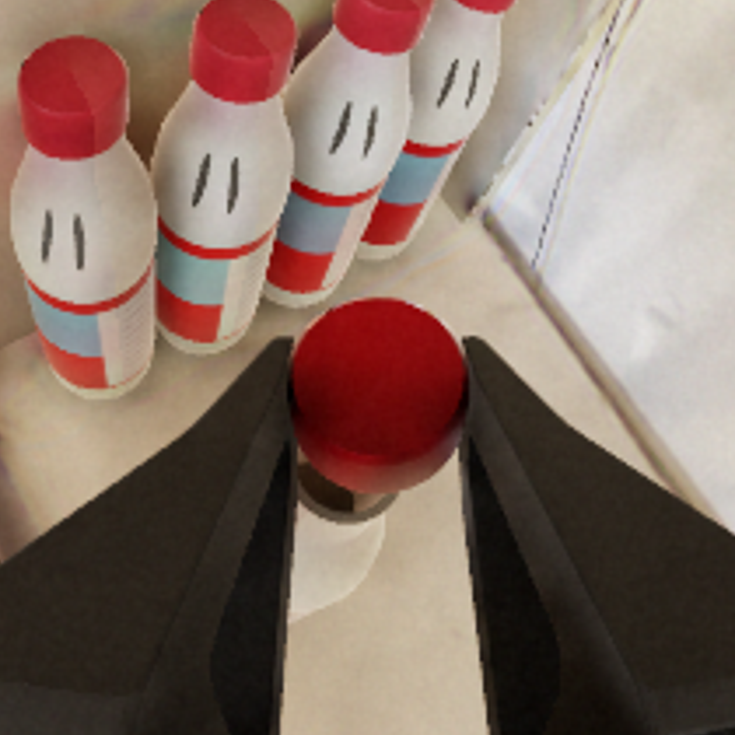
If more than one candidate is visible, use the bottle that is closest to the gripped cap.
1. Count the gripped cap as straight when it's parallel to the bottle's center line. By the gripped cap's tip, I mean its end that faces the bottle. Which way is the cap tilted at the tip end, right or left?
Right
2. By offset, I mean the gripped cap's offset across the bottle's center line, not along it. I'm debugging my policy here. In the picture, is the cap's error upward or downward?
Upward
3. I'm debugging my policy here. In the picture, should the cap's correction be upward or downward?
Downward
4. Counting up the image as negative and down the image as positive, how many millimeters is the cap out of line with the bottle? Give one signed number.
-1.5 mm
